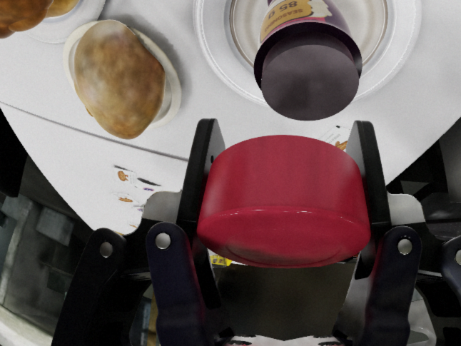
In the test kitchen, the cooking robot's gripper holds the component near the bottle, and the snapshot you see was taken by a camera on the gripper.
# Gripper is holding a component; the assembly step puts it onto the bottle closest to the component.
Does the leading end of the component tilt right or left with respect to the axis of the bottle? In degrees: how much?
right, 1.1°

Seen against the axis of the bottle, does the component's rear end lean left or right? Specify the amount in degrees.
left, 1.1°

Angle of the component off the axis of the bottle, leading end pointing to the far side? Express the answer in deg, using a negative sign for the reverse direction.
5.5

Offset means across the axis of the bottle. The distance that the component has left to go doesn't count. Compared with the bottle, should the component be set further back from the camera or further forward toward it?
Further forward

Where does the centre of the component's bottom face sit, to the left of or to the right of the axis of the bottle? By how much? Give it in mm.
left, 11 mm

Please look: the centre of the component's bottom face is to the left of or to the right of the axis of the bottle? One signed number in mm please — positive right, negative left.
-11
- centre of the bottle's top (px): x=310, y=87
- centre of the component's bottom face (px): x=284, y=186
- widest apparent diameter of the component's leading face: 151 px
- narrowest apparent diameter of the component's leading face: 86 px
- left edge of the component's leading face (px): x=212, y=186
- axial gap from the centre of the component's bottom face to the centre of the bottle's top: 44 mm
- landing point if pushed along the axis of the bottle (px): x=284, y=96
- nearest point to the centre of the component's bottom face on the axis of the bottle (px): x=320, y=178
